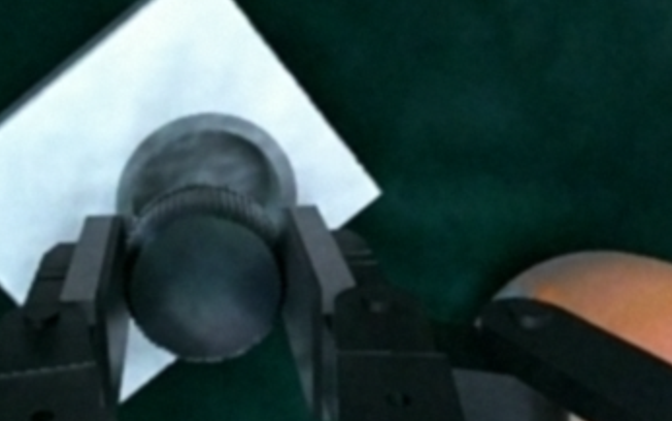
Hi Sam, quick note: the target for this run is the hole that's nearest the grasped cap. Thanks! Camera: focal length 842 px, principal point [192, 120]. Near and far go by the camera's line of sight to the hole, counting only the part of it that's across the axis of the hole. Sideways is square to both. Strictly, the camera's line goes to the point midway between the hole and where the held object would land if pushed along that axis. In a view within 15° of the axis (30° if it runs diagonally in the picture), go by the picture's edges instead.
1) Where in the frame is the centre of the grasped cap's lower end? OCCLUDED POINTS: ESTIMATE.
[202, 254]
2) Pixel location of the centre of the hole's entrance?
[207, 202]
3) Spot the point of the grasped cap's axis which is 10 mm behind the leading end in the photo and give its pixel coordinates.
[204, 274]
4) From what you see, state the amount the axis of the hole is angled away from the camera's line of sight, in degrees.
21
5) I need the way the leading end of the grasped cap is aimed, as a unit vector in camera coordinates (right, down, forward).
[-0.02, -0.20, 0.98]
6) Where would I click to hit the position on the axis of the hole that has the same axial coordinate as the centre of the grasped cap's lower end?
[215, 218]
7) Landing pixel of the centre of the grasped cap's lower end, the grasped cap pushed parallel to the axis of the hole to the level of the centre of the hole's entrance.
[195, 237]
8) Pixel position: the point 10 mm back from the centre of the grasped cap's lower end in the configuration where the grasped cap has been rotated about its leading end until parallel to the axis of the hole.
[211, 275]
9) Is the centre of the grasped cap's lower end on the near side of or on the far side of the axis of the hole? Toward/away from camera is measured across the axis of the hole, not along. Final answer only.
Far side
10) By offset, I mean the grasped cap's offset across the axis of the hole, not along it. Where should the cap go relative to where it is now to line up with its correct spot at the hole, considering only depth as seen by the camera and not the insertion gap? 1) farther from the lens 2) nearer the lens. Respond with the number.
2
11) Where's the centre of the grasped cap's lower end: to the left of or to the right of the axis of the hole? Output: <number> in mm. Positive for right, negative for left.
-5
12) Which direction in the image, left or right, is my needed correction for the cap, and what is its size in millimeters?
Right, 5 mm
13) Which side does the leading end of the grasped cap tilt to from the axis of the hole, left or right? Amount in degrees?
6 degrees right
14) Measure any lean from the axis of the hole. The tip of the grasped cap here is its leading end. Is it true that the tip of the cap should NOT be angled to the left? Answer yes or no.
no
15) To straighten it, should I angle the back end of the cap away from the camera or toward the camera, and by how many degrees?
Away from the camera, 4 degrees
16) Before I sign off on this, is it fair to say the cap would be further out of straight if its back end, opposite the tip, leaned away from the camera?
No
